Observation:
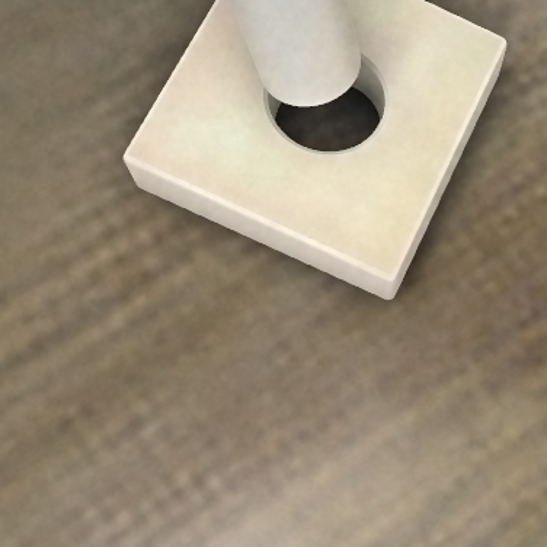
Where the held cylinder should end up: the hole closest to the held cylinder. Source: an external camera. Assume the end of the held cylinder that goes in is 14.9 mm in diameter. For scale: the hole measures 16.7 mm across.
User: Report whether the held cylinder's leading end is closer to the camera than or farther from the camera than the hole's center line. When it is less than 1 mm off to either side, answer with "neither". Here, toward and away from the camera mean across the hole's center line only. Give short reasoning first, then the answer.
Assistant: Bottom at (310, 66), hole at (326, 97)
Gap along the axis ≈ 4.9 mm
Pushed straight in, it lands at (312, 85)
Its miss has a component of 12.3 px farther from the camera
Scale that way ≈ 6.01 px/mm
Offset = 12.3 / 6.01 = 2.0 mm
So: Farther
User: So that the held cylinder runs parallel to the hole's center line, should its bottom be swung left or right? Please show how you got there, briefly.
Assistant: Bottom at (310, 66)
10 mm back along its center line: (293, 12)
If it were straight, that would be at (307, 22)
The difference has a component of 13.3 px left
At about 7.56 px/mm, that's 13.3 / 7.56 = 1.8 mm
Its back end leans asin(1.8 / 10) = 10° that way, so its bottom points right
So: Left
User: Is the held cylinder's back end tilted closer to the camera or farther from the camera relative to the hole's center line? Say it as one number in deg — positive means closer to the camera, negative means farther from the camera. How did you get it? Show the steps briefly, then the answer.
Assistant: Bottom at (310, 66)
10 mm back along its center line: (293, 12)
If it were straight, that would be at (307, 22)
The difference has a component of 11.1 px farther from the camera
At about 6.63 px/mm, that's 11.1 / 6.63 = 1.7 mm
Its back end leans asin(1.7 / 10) = 10° that way, so its bottom points closer to the camera
So: -10
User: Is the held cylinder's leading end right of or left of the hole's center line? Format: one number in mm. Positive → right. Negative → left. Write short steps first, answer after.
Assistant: Bottom at (310, 66), hole at (326, 97)
Gap along the axis ≈ 4.9 mm
Pushed straight in, it lands at (312, 85)
Its miss has a component of 13.7 px left
Scale that way ≈ 6.71 px/mm
Offset = 13.7 / 6.71 = 2.0 mm
So: -2.0
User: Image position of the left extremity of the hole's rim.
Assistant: (268, 98)
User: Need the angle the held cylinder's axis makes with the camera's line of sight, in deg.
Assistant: 44°
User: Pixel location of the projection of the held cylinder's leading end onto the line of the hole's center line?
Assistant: (325, 78)
